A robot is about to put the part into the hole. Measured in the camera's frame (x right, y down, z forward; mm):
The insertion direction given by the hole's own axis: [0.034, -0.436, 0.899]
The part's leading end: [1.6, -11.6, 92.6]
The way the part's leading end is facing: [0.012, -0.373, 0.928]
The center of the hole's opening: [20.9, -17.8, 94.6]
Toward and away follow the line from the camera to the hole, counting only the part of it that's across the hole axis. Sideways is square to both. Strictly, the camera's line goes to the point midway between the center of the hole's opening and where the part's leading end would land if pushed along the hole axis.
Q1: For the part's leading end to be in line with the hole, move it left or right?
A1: right
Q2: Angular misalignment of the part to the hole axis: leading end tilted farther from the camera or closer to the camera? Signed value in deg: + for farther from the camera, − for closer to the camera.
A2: +3
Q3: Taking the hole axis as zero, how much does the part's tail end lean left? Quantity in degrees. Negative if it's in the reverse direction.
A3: -2
